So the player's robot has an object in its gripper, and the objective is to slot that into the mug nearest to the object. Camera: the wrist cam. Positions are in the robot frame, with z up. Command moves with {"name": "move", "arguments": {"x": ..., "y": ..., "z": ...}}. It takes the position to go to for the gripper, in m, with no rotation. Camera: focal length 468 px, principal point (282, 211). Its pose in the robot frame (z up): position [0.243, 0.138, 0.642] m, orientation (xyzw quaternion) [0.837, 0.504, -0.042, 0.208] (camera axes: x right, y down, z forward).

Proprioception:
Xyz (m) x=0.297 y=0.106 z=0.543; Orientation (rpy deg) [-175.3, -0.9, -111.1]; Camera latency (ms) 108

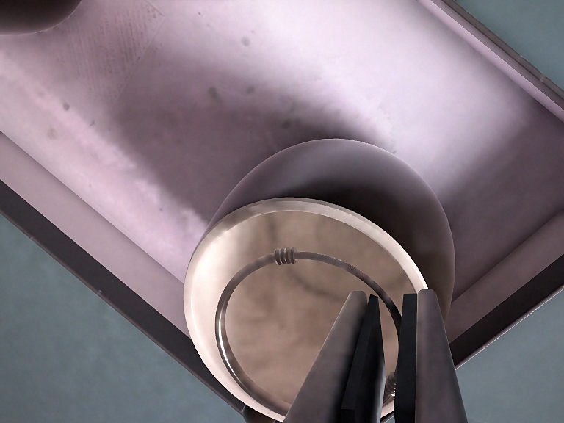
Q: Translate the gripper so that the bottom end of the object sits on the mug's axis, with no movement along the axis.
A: {"name": "move", "arguments": {"x": 0.298, "y": 0.099, "z": 0.543}}
